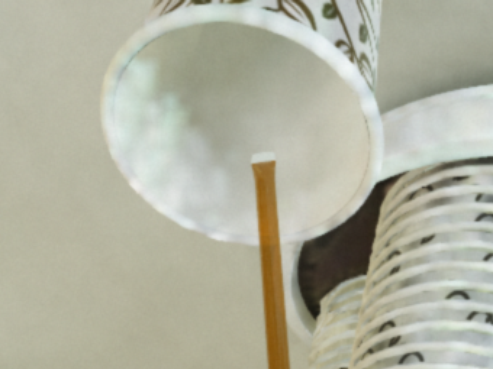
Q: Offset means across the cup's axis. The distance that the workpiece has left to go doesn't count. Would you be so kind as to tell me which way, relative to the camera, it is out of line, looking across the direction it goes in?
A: Toward the camera

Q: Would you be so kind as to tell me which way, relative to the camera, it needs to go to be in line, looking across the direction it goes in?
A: Away from the camera

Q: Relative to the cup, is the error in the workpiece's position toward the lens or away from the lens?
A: Toward the lens

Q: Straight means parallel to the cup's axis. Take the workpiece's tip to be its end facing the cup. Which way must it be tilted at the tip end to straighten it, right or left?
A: right

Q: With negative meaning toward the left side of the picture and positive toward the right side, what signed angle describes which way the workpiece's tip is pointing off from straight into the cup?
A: -13.9°

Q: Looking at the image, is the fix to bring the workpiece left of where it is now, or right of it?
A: The fix is to bring it left.

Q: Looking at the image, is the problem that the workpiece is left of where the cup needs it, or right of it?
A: It's right of it.

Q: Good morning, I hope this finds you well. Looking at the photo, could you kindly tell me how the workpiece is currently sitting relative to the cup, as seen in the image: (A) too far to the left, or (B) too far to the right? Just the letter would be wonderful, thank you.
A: B

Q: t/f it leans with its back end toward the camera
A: true

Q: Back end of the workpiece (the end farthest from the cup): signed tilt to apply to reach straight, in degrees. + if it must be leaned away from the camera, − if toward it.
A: 4.6°
